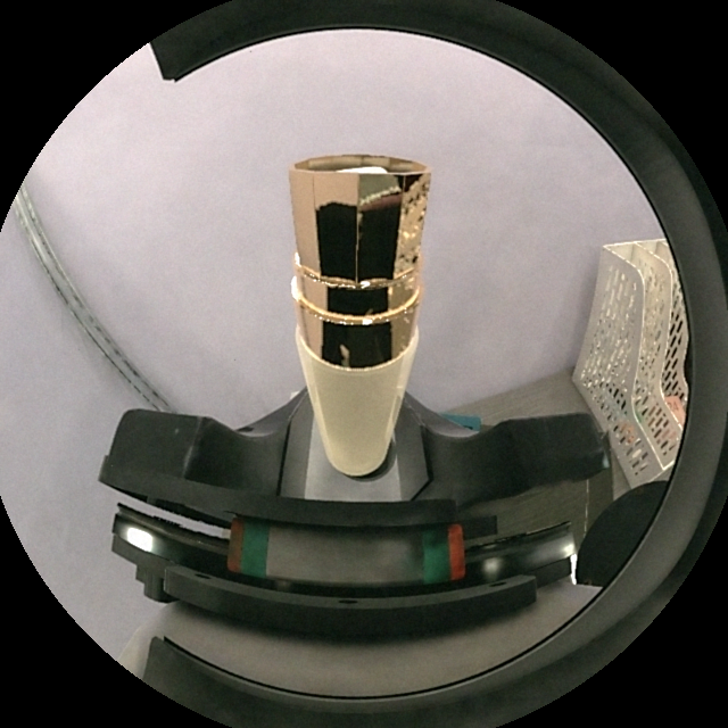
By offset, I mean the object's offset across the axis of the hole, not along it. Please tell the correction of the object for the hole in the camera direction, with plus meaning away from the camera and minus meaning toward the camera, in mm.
+3.5 mm
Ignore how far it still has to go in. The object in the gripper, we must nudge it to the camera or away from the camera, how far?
Away from the camera, 3.5 mm.
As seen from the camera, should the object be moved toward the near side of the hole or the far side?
far
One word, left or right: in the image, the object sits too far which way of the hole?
left
